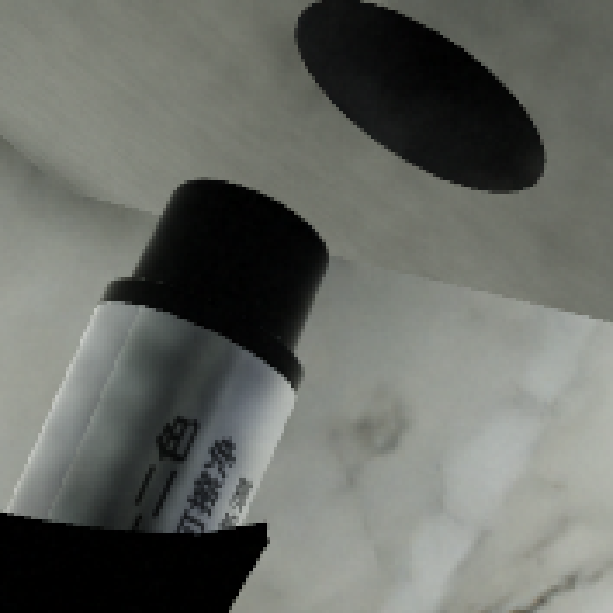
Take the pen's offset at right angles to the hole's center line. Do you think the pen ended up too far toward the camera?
No
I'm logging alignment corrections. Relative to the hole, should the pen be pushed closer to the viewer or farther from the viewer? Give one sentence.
It should be pushed closer to the viewer.
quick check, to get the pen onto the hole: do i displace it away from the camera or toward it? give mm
toward the camera, 8 mm
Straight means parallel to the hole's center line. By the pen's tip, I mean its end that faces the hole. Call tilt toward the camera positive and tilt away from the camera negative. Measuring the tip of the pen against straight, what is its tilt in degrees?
-5°
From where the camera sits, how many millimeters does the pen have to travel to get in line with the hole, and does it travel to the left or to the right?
4 mm, to the right
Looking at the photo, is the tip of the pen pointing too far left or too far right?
It's pointing too far left.
